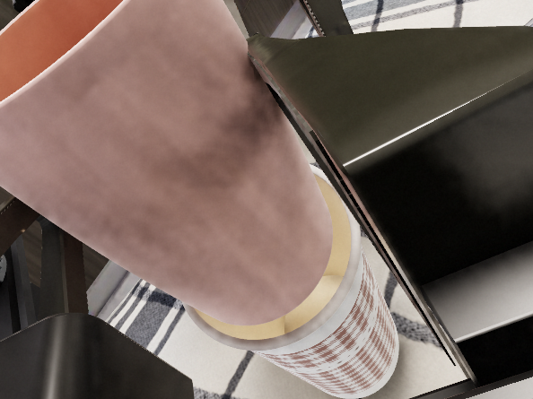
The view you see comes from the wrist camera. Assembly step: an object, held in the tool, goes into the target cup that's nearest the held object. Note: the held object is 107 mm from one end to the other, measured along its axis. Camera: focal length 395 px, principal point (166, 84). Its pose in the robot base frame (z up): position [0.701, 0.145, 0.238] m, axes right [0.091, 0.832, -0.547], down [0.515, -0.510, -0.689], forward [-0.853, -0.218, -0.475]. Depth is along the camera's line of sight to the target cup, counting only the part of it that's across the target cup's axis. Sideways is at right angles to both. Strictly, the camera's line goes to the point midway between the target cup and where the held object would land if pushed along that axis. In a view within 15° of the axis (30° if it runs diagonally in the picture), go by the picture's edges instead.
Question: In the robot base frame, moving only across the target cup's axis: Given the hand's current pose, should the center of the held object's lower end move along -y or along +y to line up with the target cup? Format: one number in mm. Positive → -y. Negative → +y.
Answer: -0.2
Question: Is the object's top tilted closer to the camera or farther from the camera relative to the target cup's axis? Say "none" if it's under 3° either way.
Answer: none
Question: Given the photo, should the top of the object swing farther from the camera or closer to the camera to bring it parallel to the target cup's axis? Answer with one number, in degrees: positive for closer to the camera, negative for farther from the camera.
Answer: 0
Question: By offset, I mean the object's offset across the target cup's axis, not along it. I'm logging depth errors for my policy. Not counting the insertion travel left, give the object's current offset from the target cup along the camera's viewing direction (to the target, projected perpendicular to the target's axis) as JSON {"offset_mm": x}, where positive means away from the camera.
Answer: {"offset_mm": -2.9}
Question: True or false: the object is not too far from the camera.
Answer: True
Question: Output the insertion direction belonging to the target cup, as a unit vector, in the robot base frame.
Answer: [0.00, 0.00, -1.00]
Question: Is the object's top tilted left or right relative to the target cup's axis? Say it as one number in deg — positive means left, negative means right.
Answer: 0
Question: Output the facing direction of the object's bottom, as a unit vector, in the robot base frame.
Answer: [0.00, 0.01, -1.00]
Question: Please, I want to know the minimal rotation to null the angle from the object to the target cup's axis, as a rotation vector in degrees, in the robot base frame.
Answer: [-1, 0, 0]
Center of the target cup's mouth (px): (255, 237)
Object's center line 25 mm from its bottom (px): (218, 201)
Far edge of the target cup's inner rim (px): (211, 188)
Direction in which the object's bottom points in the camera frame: [0.56, 0.69, 0.47]
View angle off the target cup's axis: 38°
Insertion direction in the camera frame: [0.55, 0.69, 0.47]
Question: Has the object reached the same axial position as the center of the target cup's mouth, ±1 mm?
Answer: No
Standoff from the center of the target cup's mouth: 3.8 mm
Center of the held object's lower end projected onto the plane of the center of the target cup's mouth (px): (257, 244)
